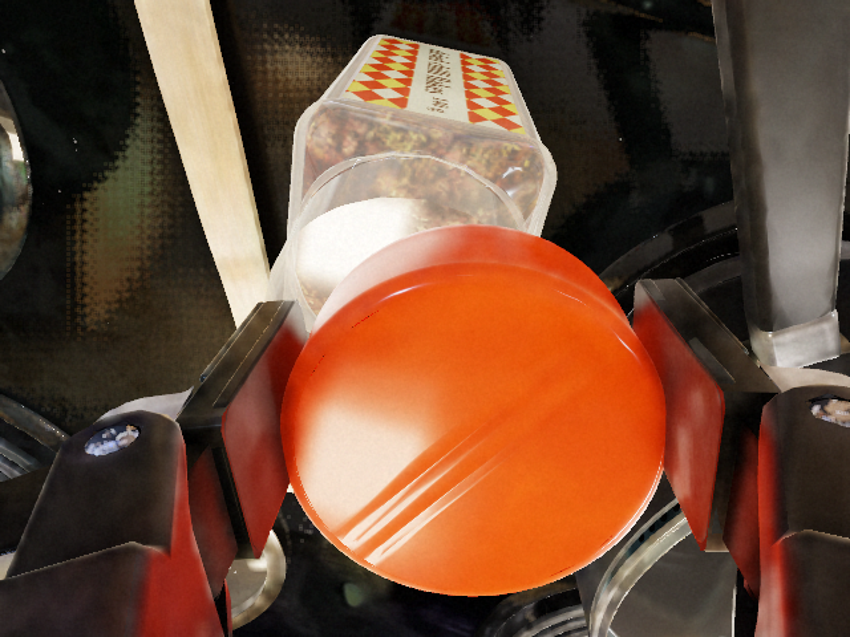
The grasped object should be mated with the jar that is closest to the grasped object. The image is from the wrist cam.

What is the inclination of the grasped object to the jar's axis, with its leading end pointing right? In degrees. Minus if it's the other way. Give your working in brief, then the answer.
Leading end at [468, 383]
20 mm back along its center line: [470, 448]
If it were straight, that would be at [473, 469]
The difference has a component of 4.1 px left
At about 6.86 px/mm, that's 4.1 / 6.86 = 0.6 mm
Its tail end leans asin(0.6 / 20) = 2° that way, so its leading end points right
So: 2
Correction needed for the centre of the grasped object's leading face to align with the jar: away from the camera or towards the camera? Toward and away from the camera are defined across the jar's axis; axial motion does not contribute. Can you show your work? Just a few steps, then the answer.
Leading end at [468, 383], jar at [400, 327]
Gap along the axis ≈ 10.3 mm
Pushed straight on, it lands at [466, 349]
Its miss has a component of 21.1 px away from the camera
Scale that way ≈ 4.38 px/mm
Offset = 21.1 / 4.38 = 4.8 mm
So: Towards
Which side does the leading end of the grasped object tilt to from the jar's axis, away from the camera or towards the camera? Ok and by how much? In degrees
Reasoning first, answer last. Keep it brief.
Leading end at [468, 383]
20 mm back along its center line: [470, 448]
If it were straight, that would be at [473, 469]
The difference has a component of 19.4 px towards the camera
At about 4.9 px/mm, that's 19.4 / 4.9 = 4.0 mm
Its tail end leans asin(4.0 / 20) = 12° that way, so its leading end points away from the camera
So: Away, 12°
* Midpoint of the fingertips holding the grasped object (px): [466, 335]
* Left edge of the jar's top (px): [264, 323]
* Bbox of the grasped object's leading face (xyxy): [307, 224, 635, 514]
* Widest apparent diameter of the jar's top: 275 px
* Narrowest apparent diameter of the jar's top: 229 px
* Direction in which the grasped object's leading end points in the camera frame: [0.05, -0.36, 0.93]
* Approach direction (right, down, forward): [0.03, -0.54, 0.84]
